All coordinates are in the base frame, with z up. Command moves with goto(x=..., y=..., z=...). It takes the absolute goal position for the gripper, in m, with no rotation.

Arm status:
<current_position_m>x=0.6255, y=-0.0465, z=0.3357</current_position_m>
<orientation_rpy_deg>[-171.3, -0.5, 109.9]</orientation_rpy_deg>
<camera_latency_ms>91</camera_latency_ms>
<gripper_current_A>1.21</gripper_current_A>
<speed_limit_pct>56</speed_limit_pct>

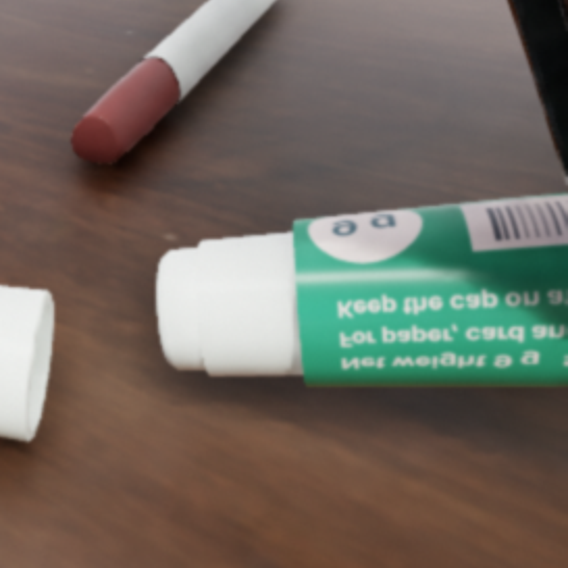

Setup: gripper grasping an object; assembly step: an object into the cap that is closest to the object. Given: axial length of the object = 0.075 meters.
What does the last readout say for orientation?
[-171.3, -0.5, 109.9]
